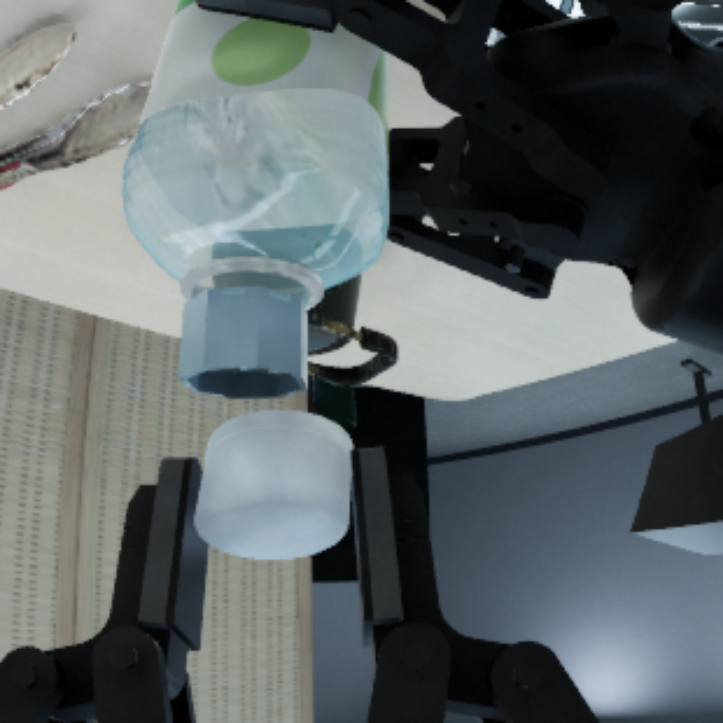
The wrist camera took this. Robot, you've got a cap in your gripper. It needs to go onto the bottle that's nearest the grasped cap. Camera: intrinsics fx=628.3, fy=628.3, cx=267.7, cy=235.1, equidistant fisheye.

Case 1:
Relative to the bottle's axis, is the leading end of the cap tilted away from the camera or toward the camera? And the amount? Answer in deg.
Away, 24 degrees
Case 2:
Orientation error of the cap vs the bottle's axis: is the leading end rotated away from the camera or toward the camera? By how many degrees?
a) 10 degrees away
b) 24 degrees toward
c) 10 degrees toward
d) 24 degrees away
d
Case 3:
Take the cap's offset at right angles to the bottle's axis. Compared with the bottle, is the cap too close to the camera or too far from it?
Too far
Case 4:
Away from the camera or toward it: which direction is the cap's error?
Away from the camera.
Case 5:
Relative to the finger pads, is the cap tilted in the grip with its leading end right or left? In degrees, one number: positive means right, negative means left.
0
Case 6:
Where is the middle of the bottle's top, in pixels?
(244, 384)
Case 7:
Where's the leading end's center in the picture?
(280, 451)
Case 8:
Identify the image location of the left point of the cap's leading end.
(207, 448)
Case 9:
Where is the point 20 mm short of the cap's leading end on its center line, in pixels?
(279, 532)
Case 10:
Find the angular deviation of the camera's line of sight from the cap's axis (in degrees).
58 degrees
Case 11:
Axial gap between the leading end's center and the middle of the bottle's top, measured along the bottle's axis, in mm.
12 mm
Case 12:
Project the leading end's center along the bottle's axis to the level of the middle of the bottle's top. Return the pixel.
(280, 397)
